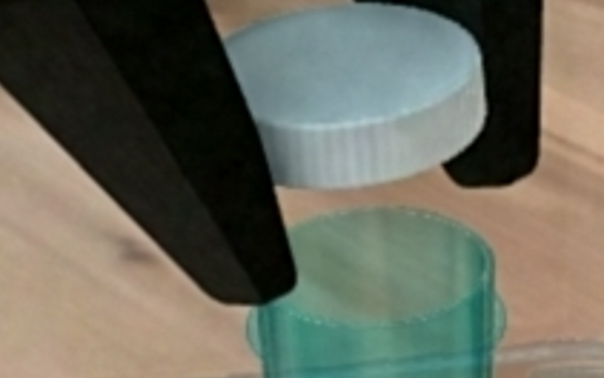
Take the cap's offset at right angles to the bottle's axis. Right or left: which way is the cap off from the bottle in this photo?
It's off to the left.
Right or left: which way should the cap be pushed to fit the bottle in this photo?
It should be pushed to the right.
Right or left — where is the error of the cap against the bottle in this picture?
Left
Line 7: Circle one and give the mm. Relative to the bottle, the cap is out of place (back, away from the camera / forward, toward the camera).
Back, away from the camera, 4 mm
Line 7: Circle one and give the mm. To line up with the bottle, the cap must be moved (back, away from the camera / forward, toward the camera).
Forward, toward the camera, 4 mm
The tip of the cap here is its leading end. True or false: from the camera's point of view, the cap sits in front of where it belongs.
False
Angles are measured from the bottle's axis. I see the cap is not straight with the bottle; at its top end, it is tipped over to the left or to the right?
It is tipped to the left.
